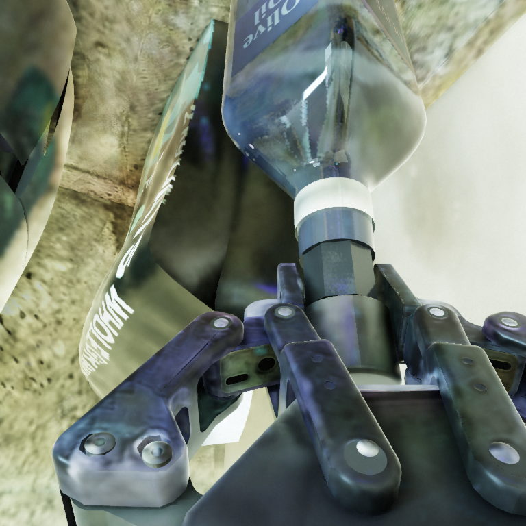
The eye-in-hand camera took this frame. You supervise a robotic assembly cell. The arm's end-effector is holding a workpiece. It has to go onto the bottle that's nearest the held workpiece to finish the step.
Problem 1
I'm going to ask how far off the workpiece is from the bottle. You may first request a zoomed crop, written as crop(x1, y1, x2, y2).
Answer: crop(260, 230, 420, 390)
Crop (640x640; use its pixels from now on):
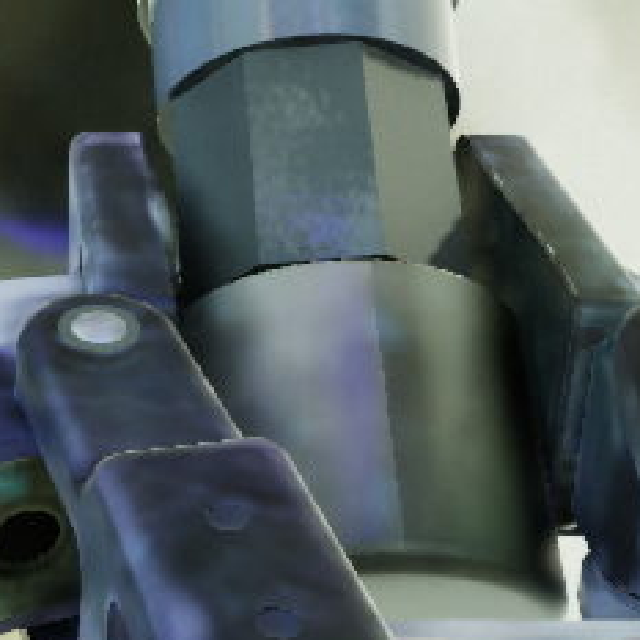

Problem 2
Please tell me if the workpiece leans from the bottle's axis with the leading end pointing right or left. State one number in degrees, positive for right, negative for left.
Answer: -1

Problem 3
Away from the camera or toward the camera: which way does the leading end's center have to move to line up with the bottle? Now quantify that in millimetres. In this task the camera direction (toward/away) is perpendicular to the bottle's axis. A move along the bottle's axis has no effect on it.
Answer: 0 mm

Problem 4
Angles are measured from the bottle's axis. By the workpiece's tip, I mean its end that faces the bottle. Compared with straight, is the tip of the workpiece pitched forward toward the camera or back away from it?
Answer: The tip is pitched back away from the camera.

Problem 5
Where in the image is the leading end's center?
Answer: (332, 352)

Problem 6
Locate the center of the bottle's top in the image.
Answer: (327, 321)

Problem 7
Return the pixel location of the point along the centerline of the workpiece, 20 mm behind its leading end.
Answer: (357, 570)

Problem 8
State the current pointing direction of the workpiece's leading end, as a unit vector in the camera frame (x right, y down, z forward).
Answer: [0.01, -0.81, 0.58]

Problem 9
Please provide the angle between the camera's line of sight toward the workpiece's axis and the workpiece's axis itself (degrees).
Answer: 62°

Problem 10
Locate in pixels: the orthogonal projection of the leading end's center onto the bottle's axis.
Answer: (330, 351)

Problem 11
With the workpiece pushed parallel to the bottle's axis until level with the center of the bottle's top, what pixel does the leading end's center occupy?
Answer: (329, 322)

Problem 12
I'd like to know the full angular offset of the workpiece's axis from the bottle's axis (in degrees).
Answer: 5°
